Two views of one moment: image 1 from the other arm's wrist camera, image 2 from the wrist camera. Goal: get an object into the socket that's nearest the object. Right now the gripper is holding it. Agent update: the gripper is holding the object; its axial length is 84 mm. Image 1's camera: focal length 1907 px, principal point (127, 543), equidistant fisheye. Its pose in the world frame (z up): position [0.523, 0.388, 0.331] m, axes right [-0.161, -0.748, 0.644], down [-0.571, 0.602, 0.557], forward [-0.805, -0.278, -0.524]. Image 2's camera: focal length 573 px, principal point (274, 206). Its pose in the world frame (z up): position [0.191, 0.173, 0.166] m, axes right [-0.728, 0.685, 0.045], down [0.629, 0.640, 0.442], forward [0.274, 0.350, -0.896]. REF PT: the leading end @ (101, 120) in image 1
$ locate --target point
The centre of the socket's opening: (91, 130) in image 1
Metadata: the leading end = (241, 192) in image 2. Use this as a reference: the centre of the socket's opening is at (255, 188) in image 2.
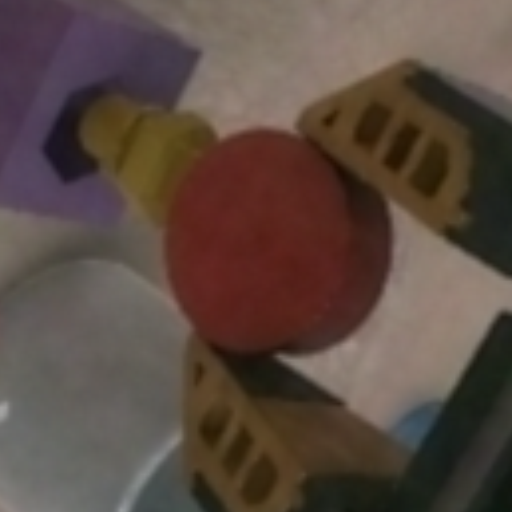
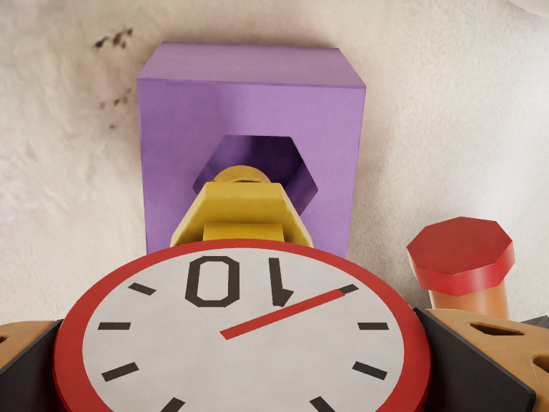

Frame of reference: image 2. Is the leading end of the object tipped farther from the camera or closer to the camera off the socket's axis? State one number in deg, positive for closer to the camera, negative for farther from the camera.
0
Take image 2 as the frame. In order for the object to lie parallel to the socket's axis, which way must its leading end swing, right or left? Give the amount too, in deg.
1 degree right
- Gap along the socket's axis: 1.8 mm
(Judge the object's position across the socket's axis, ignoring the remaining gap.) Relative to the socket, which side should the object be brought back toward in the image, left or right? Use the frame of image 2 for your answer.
Right
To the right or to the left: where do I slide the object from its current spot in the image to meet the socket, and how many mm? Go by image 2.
To the right, 3.3 mm
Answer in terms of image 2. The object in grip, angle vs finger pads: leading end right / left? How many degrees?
0 degrees
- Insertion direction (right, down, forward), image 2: [-0.04, -0.44, 0.90]
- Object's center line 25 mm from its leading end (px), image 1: (172, 169)
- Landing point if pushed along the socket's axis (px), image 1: (96, 117)
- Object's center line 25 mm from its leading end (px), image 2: (242, 246)
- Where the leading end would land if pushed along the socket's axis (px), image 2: (241, 189)
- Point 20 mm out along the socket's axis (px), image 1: (147, 167)
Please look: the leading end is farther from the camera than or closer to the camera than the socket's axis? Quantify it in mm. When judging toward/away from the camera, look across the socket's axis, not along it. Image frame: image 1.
1.0 mm closer
